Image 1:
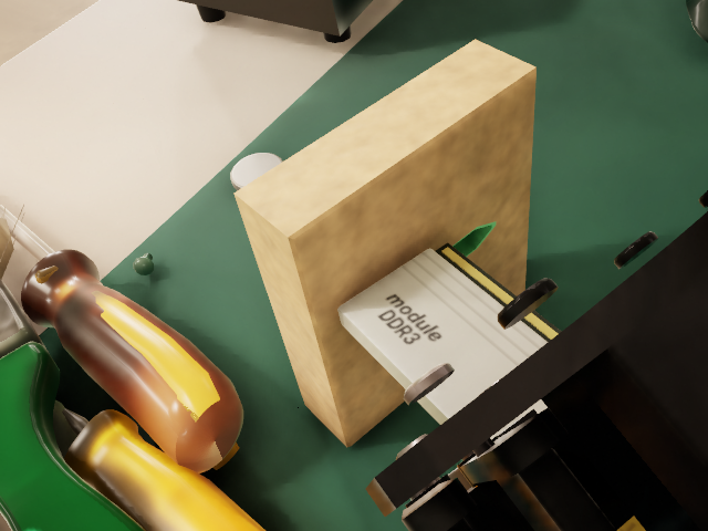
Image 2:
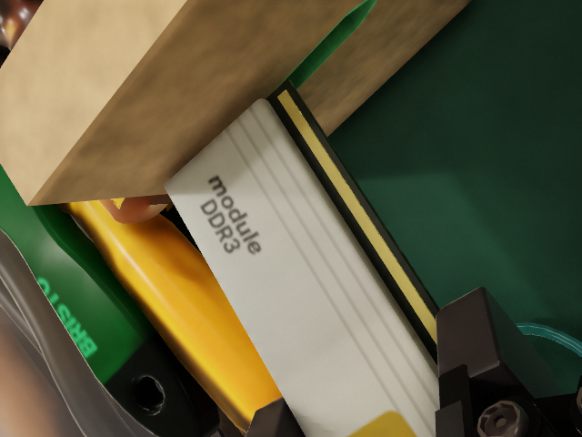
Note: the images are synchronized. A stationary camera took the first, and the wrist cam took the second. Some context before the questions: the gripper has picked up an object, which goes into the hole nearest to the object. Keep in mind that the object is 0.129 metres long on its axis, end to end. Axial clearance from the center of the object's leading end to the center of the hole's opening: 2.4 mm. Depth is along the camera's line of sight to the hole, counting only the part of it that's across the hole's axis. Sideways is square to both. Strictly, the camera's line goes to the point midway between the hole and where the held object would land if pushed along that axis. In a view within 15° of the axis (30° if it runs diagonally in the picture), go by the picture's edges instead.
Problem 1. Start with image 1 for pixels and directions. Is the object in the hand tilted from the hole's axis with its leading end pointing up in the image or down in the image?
up
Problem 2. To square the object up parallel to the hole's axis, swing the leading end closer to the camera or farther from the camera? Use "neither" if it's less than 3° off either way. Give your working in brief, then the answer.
Leading end at [394, 278]
30 mm back along its center line: [488, 361]
If it were straight, that would be at [496, 357]
The difference has a component of 4.0 px closer to the camera
At about 2.01 px/mm, that's 4.0 / 2.01 = 2.0 mm
Its rear end leans asin(2.0 / 30) = 4° that way, so its leading end points farther from the camera
Answer: closer
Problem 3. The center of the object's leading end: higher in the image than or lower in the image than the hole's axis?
lower
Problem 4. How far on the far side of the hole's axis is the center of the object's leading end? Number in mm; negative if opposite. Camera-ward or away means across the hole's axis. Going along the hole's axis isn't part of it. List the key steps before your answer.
Image 1: leading end at [394, 278], hole at [446, 261]
Image 2: leading end at [225, 135], hole at [312, 62]
Let g be the gap along the axis, d the offset away from image 1's camera, and s the offset downward in image 1
s ≈ 10.3 mm
In image 1 it looks -7.1 mm out along the axis: 0.87 g + 0.49 d - 0.02 s = -7.1
In image 2 it looks -19.8 mm across the axis (right is positive): 0.66 d - 0.76 s = -19.8
Solving: g = 2.3 mm, d = -18.1 mm
Answer: -18.1
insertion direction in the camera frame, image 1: [-0.65, -0.51, 0.57]
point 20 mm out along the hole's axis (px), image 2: [379, 144]
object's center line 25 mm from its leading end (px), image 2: [298, 254]
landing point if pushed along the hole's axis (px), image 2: [218, 125]
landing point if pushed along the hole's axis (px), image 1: [386, 273]
